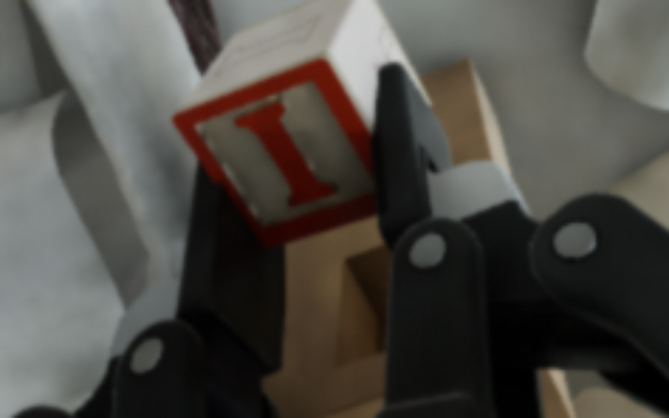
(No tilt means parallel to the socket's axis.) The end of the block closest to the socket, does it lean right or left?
It leans right.
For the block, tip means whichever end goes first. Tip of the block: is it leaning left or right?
Right.
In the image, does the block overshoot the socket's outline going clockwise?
Yes.
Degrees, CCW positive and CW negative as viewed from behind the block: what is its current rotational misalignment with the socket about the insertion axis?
-10°
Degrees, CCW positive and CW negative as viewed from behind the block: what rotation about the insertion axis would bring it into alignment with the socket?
10°
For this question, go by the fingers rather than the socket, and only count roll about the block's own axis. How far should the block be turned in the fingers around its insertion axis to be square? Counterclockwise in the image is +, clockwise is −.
9°
